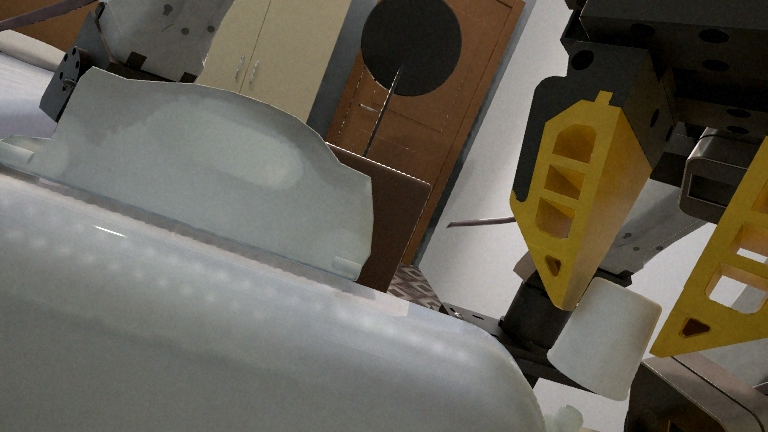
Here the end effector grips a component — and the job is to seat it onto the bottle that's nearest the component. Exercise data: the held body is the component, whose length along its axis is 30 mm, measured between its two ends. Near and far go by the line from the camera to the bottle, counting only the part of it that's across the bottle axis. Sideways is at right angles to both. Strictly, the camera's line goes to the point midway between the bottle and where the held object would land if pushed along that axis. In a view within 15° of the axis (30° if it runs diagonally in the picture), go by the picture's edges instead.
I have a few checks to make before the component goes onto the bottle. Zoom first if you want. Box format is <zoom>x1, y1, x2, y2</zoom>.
<zoom>470, 242, 660, 432</zoom>
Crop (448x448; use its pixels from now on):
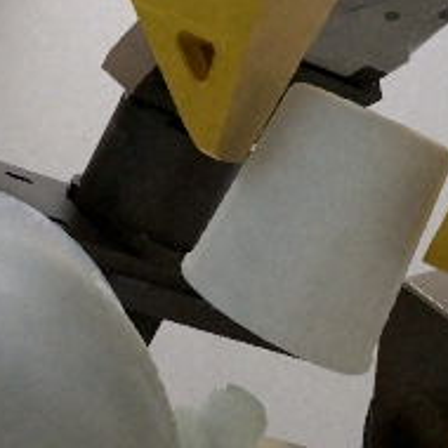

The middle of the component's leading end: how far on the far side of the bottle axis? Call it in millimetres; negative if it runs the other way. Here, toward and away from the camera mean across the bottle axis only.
+8.8

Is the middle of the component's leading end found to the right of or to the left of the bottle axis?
left

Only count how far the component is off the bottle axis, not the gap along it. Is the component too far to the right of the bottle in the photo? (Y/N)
N

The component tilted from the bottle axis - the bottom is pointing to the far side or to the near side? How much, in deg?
3.2° to the near side

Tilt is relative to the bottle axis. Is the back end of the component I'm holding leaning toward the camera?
No.

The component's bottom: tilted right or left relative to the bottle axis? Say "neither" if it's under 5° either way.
neither
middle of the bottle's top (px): [245, 397]
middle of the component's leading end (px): [269, 316]
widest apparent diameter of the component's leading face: 215 px
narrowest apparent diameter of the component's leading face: 43 px
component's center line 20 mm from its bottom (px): [337, 183]
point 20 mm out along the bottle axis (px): [319, 262]
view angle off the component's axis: 76.9°
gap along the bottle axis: 8.1 mm
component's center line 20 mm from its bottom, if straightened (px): [340, 186]
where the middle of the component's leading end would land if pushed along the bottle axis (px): [242, 368]
